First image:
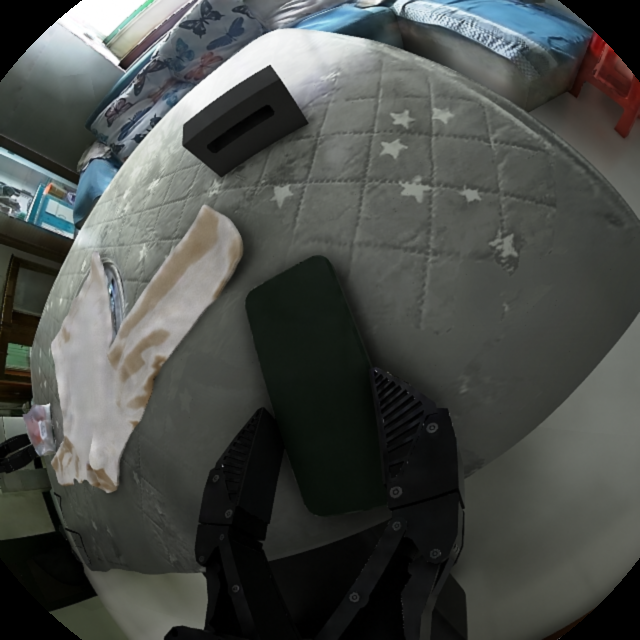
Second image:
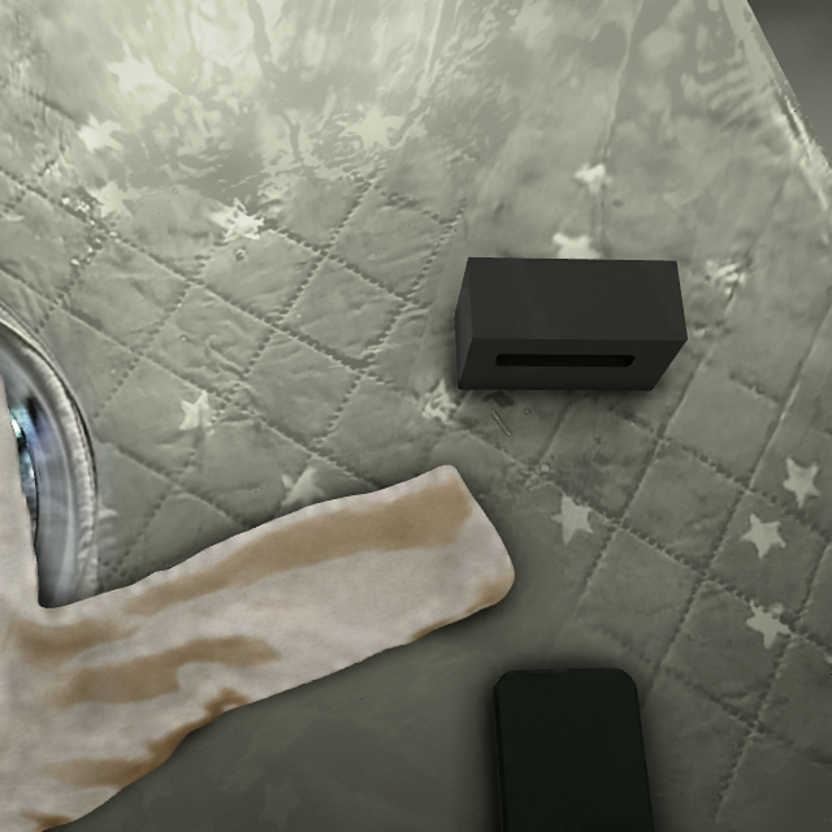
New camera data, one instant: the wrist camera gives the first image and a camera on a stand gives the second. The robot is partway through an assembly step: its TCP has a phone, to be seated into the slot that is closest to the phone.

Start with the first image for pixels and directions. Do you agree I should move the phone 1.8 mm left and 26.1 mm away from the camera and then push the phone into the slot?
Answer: No. That move goes the wrong way. Shift the phone 1.8 mm left and 26.1 mm toward the camera. Then push it straight in.
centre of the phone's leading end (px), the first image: (283, 274)
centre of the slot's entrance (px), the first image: (239, 129)
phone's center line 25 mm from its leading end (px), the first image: (293, 306)
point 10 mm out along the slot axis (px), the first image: (241, 134)
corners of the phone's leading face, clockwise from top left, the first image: (246, 290), (316, 252), (322, 257), (254, 294)
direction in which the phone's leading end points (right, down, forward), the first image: [-0.31, -0.90, 0.31]
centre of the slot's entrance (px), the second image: (564, 360)
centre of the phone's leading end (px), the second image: (562, 670)
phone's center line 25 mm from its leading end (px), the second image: (567, 725)
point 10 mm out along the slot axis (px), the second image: (566, 378)
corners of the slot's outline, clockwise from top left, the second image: (497, 353), (636, 355), (629, 367), (492, 366)
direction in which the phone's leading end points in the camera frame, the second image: [-0.04, -0.91, 0.41]
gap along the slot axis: 148.1 mm
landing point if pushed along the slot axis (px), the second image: (538, 381)
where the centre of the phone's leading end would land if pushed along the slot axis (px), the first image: (247, 149)
